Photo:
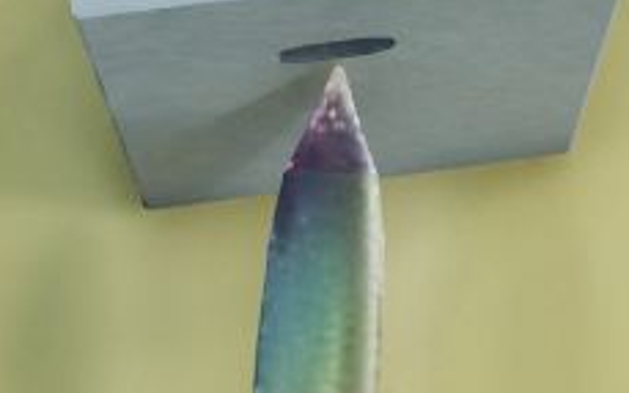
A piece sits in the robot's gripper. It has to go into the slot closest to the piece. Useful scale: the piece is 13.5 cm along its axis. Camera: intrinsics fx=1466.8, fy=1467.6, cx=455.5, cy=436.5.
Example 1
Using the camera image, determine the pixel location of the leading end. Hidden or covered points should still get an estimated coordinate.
[339, 65]
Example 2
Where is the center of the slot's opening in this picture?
[336, 50]
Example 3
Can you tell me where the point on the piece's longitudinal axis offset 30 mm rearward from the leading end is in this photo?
[322, 287]
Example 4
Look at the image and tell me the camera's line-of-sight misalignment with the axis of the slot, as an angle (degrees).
61.9°
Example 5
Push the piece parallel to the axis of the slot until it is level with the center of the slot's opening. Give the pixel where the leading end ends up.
[337, 54]
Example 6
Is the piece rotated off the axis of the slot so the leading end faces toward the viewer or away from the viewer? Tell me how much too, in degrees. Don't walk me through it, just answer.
Away, 1.1°
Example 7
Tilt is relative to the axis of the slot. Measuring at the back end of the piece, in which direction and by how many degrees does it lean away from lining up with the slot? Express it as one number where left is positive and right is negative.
+12.8°
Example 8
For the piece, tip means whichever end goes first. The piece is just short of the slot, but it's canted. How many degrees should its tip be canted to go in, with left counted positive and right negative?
+12.8°
